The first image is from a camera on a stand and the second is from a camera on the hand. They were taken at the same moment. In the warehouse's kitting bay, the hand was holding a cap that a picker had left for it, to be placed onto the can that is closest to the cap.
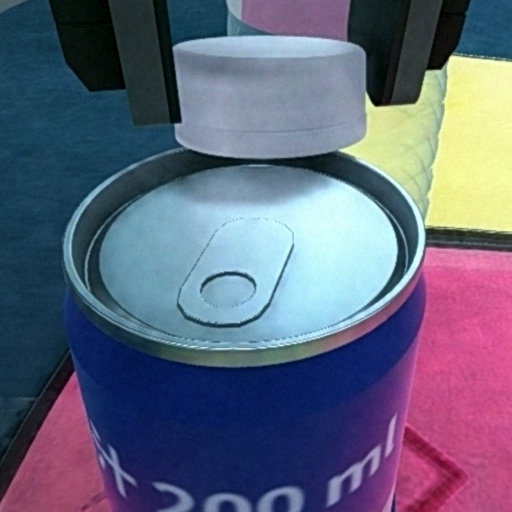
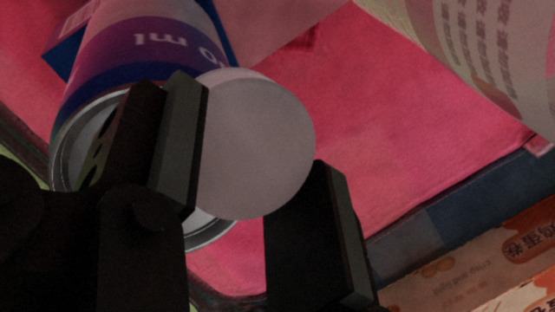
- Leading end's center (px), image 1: (274, 131)
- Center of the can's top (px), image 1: (256, 233)
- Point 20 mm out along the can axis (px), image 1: (254, 113)
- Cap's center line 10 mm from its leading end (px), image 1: (271, 75)
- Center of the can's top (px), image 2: (157, 174)
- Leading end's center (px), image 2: (230, 134)
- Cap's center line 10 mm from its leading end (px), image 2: (242, 147)
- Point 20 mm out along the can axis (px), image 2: (159, 222)
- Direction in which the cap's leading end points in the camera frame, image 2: [-0.35, -0.31, 0.88]
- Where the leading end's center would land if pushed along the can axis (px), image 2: (227, 124)
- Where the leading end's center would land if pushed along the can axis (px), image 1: (274, 159)

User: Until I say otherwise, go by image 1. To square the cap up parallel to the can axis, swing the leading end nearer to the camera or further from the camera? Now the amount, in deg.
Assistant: Further, 13 degrees

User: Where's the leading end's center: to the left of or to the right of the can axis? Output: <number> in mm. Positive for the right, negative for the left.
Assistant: +2.9

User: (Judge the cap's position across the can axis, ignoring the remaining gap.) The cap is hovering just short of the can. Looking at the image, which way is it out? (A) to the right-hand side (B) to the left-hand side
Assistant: A

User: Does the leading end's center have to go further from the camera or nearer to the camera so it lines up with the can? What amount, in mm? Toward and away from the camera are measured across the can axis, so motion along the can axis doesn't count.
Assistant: Nearer, 22.0 mm

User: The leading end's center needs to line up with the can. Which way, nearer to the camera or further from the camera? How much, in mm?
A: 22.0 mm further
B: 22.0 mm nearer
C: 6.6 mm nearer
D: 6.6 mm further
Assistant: B

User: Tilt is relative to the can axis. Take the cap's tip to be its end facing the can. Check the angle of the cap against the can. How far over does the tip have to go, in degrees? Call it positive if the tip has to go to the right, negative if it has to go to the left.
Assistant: -2°

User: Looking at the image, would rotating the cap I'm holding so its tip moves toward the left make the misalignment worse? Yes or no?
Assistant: No

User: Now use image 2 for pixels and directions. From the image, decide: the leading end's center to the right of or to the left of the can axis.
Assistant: Right
